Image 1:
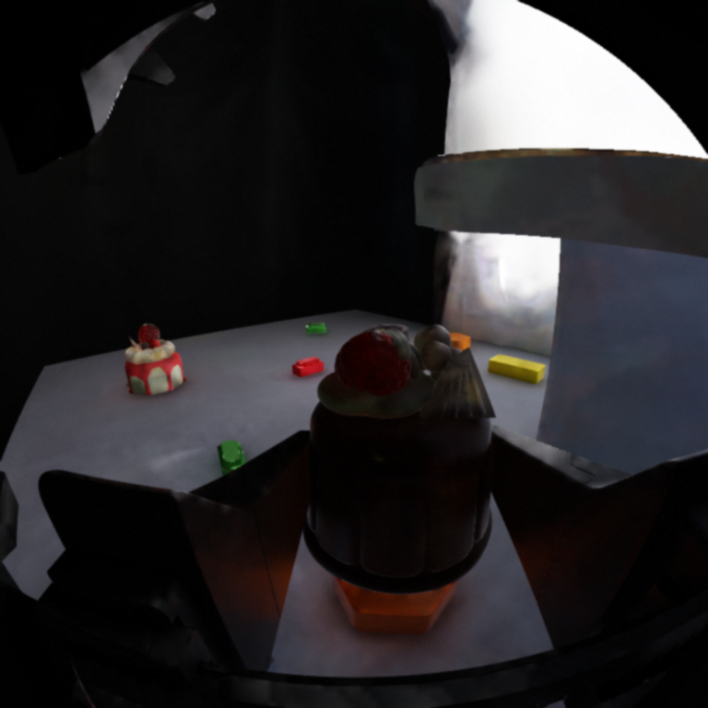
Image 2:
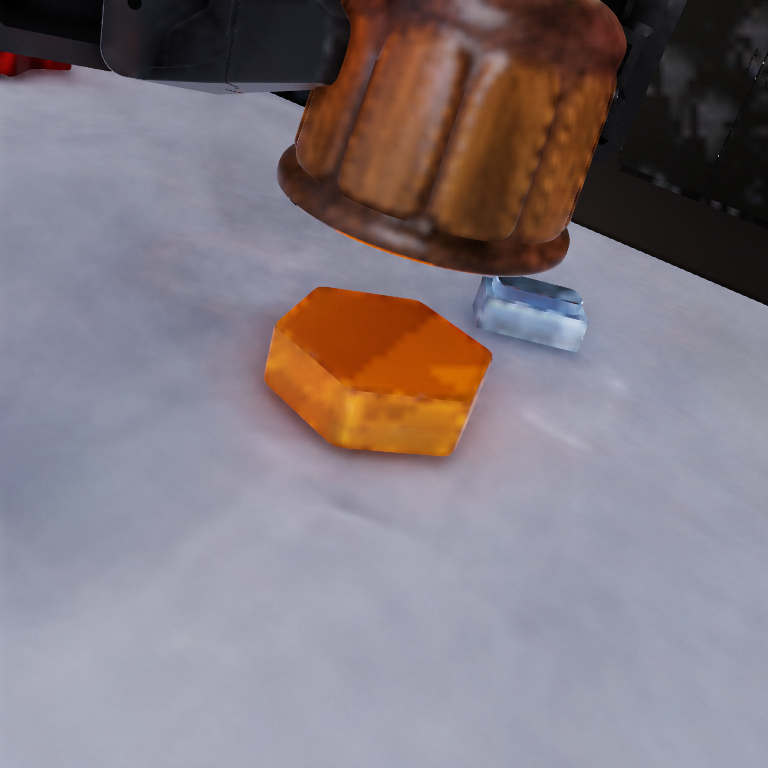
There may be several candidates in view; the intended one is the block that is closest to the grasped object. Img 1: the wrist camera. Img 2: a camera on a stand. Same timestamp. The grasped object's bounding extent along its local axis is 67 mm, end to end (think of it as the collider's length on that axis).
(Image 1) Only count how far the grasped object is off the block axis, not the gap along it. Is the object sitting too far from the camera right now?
No

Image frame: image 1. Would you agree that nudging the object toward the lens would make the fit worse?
Yes
